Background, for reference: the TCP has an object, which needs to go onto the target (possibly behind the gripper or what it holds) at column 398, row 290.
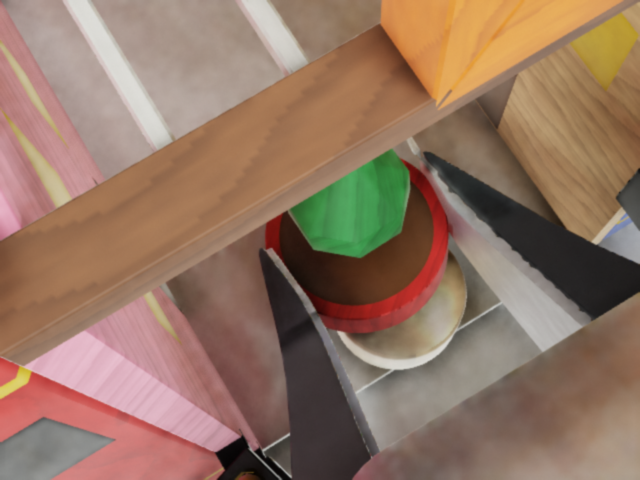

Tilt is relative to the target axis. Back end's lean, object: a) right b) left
b
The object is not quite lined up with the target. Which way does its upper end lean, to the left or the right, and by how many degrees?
To the left, 4°
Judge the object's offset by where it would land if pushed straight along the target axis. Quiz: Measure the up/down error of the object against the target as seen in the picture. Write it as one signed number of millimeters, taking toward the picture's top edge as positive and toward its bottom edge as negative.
+8.2 mm
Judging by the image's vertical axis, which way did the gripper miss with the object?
Up
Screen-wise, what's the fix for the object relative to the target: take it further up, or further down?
Take it further down on the screen.
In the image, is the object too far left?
Yes
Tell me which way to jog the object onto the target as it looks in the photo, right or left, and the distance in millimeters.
Right, 8.4 millimeters
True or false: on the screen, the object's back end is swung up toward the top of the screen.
True
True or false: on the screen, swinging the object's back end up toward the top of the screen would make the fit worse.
True
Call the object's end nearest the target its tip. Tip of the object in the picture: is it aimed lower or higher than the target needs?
lower
